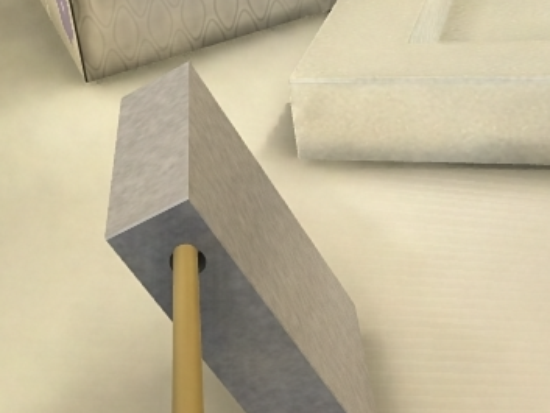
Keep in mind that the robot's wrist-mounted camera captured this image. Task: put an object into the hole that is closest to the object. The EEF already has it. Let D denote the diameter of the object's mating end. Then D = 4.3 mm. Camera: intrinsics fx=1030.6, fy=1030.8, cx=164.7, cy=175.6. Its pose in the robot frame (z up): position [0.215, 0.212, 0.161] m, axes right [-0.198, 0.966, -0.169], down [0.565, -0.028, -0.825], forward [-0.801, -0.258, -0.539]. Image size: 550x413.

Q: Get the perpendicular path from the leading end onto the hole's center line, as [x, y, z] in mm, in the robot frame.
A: [0.1, -0.4, -4.4]
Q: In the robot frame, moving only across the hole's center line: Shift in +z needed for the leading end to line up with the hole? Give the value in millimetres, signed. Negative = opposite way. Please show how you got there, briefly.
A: Move right ≈ 0.4 mm, along [-0.18, 0.97, -0.16]
Move away from the camera ≈ 4.4 mm, along [0.03, -0.16, -0.99]
z: 0.4 × -0.16 + 4.4 × -0.99 = -4.4 mm
So: -4.4
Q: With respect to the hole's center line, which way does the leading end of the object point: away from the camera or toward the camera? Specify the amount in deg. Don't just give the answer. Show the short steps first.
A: If it were straight, the object would be seen about 38° from end-on
It's seen about 47° from end-on
Its back end leans 47 - 38 = 9° away from the camera, so its leading end points toward the camera
So: Toward, 9°
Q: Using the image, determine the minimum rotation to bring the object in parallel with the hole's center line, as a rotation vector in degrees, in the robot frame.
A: [2, -9, 1]
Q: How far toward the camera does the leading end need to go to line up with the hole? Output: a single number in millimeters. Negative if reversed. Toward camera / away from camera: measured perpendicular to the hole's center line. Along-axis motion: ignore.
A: -4.4
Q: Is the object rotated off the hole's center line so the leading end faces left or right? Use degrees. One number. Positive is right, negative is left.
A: -1
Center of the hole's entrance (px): (187, 262)
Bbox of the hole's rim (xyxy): [169, 247, 206, 276]
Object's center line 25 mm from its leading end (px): (187, 384)
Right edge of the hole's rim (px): (206, 262)
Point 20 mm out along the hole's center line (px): (187, 347)
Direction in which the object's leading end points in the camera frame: [0.00, -0.68, 0.73]
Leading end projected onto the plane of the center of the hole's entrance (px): (185, 240)
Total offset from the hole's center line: 4.5 mm
